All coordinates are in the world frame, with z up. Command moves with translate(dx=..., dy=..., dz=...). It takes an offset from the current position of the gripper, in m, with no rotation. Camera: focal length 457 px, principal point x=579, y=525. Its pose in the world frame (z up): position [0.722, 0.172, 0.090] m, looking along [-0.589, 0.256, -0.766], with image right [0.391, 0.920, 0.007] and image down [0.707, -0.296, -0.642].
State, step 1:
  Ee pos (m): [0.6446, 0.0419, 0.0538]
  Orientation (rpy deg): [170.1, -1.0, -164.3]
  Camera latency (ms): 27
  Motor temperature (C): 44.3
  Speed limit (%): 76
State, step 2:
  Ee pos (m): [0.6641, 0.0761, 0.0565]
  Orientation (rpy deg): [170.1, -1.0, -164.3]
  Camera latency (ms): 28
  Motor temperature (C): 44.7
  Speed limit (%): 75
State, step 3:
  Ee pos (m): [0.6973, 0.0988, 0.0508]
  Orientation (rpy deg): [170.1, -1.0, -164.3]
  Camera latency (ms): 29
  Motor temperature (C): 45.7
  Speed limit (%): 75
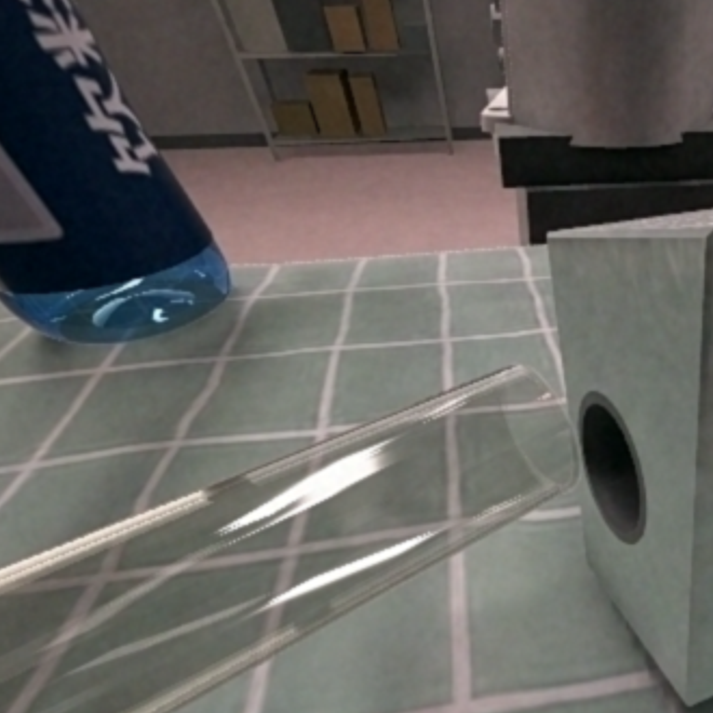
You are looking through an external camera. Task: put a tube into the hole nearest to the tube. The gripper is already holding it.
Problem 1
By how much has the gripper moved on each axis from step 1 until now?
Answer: [0.0527, 0.0569, -0.0030]
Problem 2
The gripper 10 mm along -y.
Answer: translate(dx=0.0000, dy=-0.0100, dz=0.0000)
